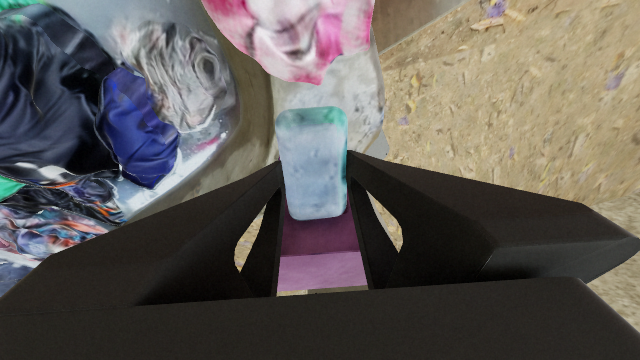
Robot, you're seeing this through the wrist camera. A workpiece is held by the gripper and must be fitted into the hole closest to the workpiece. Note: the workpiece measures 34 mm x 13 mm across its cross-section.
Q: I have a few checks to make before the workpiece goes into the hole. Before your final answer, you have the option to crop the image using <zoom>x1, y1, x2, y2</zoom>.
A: <zoom>210, 70, 400, 260</zoom>
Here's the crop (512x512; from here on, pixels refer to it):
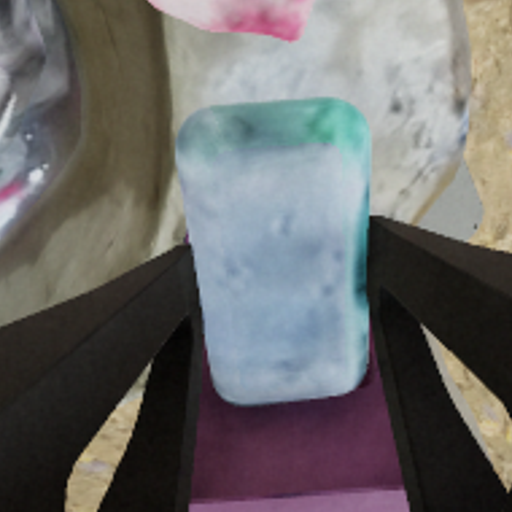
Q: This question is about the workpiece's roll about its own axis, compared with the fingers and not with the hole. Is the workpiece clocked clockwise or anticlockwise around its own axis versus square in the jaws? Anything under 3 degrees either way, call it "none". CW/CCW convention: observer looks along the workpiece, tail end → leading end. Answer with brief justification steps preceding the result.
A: Across its leading end, its midline runs from (228, 399) to (353, 382)
Square in the fingers, that would run from (228, 395) to (354, 386)
So it's rolled about 5° anticlockwise
So: anticlockwise
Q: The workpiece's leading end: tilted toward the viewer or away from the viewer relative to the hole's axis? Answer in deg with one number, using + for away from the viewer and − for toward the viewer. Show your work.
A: Leading end at (291, 390)
50 mm back along its center line: (275, 171)
If it were straight, that would be at (282, 195)
The difference has a component of 29.8 px away from the viewer
At about 2.8 px/mm, that's 29.8 / 2.8 = 10.6 mm
Its tail end leans asin(10.6 / 50) = 12° that way, so its leading end points toward the viewer
So: -12
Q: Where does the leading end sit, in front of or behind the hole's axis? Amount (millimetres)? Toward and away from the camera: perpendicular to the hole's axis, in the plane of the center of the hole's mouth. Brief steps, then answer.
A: Leading end at (291, 390), hole at (296, 365)
Gap along the axis ≈ 2.2 mm
Pushed straight in, it lands at (292, 397)
Its miss has a component of 31.7 px toward the viewer
Scale that way ≈ 3.27 px/mm
Offset = 31.7 / 3.27 = 9.7 mm
So: in front, 9.7 mm
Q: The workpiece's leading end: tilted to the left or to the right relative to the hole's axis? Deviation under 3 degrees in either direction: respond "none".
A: none
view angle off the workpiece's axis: 51 degrees
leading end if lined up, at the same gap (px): (296, 359)
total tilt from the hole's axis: 12 degrees
